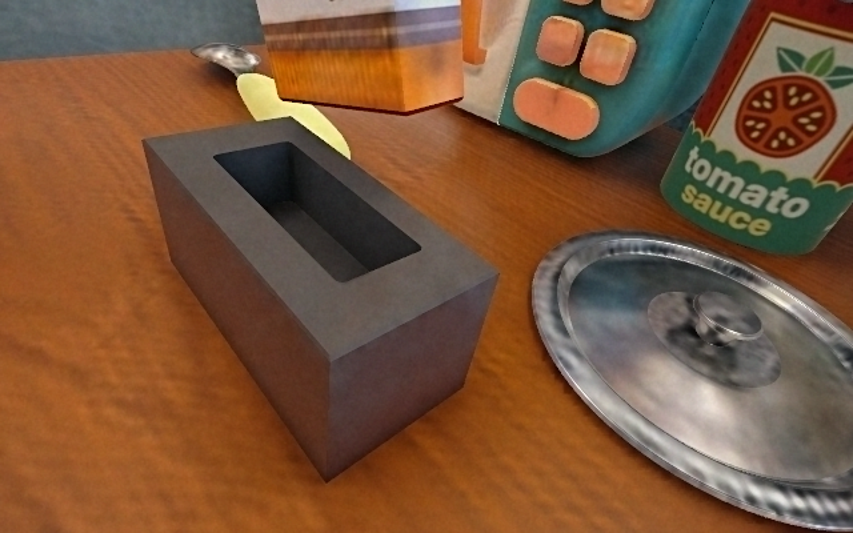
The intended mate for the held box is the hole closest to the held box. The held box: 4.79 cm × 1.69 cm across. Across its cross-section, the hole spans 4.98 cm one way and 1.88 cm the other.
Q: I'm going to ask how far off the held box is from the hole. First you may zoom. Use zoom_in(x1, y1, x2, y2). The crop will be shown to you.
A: zoom_in(120, 0, 580, 460)
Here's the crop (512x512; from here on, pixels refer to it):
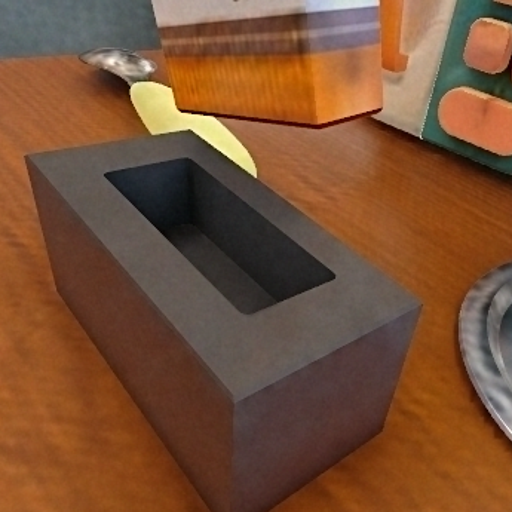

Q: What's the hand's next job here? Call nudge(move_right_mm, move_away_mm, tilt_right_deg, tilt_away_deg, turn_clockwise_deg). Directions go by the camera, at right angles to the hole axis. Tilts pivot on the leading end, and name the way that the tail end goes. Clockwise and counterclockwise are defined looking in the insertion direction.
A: nudge(-10.4, -22.2, 12, -12, 2)

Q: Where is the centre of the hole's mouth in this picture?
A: [211, 221]

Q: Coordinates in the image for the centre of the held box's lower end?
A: [270, 113]

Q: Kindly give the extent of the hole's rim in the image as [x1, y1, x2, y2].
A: [101, 156, 339, 317]

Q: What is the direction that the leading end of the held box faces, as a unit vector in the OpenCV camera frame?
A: [0.08, 0.87, 0.48]

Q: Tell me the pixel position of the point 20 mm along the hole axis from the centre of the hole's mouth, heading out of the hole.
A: [210, 111]

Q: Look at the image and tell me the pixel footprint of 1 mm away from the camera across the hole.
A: 2.9

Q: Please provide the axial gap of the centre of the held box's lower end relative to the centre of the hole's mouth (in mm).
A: 12.5 mm

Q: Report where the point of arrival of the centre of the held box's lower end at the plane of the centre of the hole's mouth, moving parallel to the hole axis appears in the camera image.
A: [266, 170]

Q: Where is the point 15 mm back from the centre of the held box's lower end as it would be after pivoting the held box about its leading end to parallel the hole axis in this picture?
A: [275, 33]
